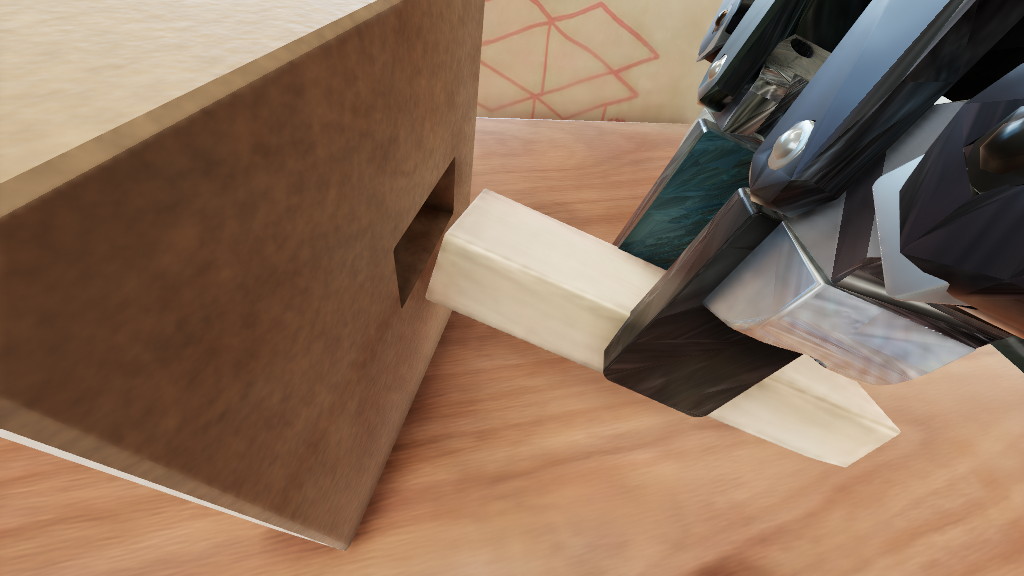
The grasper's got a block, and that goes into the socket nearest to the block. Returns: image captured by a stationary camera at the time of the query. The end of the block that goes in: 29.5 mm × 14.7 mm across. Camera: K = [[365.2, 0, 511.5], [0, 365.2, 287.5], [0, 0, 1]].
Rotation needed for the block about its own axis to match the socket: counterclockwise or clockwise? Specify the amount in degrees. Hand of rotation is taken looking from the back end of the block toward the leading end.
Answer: 18° counterclockwise

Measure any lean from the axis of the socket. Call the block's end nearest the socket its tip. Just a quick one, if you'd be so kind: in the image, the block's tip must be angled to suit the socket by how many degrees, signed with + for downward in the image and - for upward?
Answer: +8°

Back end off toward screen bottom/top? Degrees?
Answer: Toward screen bottom, 8°

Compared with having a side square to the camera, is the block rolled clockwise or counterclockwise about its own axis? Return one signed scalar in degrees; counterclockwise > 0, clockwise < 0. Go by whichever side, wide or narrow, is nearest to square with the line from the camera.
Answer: 28

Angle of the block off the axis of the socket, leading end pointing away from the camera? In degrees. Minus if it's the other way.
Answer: -5

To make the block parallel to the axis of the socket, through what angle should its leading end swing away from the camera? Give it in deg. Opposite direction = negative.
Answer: 5

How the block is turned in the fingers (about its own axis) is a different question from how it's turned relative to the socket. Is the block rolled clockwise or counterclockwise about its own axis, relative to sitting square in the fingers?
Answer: clockwise

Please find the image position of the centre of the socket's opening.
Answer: [429, 228]

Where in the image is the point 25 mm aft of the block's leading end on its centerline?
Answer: [564, 282]

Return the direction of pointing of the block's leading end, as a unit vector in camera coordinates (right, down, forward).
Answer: [-0.92, -0.39, -0.06]

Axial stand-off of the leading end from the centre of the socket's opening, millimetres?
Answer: 6.2 mm

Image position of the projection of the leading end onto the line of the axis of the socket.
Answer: [457, 236]

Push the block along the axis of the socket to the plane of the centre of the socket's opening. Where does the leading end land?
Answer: [429, 229]

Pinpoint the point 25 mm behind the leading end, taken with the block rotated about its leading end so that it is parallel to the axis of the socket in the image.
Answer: [570, 268]
